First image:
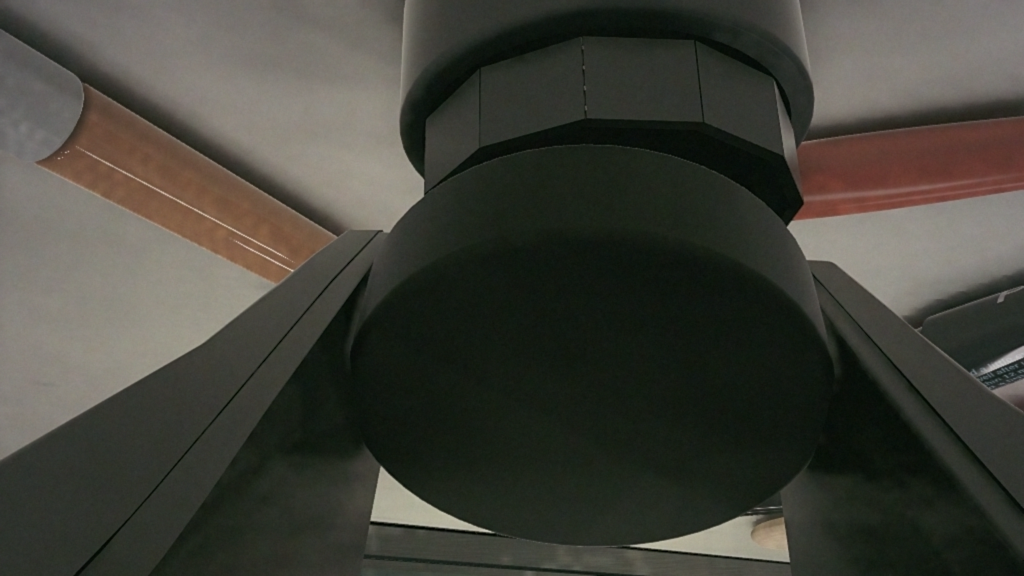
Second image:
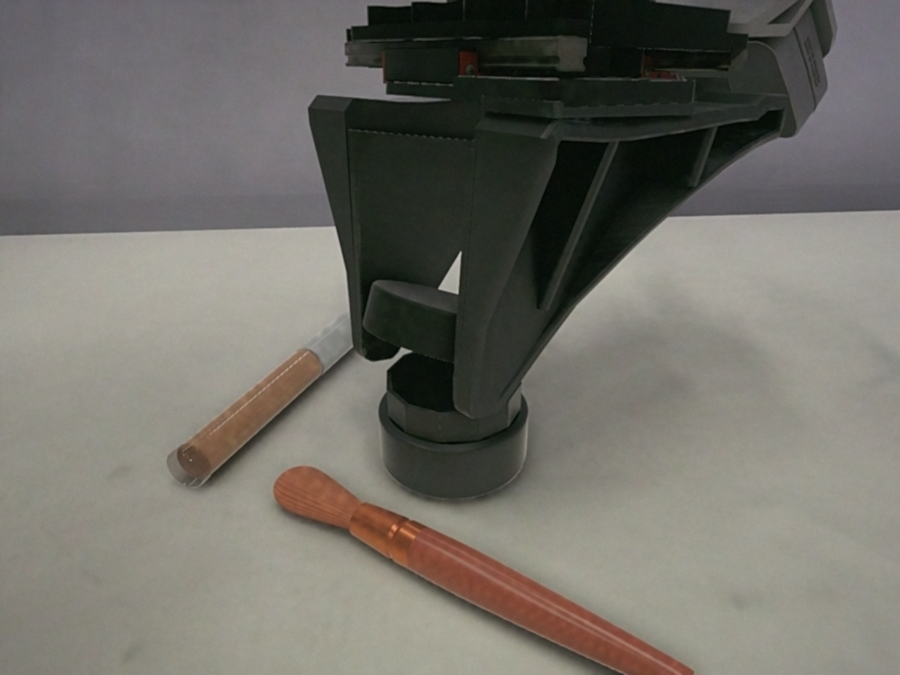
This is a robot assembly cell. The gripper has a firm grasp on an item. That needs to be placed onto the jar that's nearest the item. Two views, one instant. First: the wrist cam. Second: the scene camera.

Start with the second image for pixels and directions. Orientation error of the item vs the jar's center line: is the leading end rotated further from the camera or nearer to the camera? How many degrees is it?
Nearer, 18 degrees

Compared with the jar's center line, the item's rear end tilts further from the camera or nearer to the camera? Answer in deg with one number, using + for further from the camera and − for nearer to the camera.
18

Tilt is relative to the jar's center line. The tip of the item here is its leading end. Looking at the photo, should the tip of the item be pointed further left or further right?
It should be pointed further right.

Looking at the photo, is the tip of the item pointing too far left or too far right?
It's pointing too far left.

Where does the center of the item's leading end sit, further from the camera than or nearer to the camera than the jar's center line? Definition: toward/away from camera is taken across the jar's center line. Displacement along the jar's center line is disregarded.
Further

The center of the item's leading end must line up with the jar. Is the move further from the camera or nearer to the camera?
Nearer

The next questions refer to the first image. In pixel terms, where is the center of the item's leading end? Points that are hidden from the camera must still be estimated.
[586, 324]

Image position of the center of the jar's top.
[608, 223]

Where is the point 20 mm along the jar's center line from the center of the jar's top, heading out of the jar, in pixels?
[618, 398]

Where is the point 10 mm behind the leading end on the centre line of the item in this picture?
[585, 396]

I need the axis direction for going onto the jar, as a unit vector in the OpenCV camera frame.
[-0.01, -0.92, 0.40]

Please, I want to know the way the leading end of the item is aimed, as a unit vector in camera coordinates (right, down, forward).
[0.07, -0.69, 0.72]

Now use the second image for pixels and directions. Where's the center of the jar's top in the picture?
[452, 376]

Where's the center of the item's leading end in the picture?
[440, 343]

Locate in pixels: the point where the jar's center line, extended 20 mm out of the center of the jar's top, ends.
[452, 318]

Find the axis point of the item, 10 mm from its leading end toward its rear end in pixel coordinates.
[449, 311]

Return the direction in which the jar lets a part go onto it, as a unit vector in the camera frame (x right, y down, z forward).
[0.01, 0.88, 0.48]

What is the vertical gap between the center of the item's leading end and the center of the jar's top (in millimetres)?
11.1 mm

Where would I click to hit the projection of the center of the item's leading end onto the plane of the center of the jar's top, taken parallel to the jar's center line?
[441, 375]

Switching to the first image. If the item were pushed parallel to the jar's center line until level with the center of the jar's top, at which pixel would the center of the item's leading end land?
[582, 232]
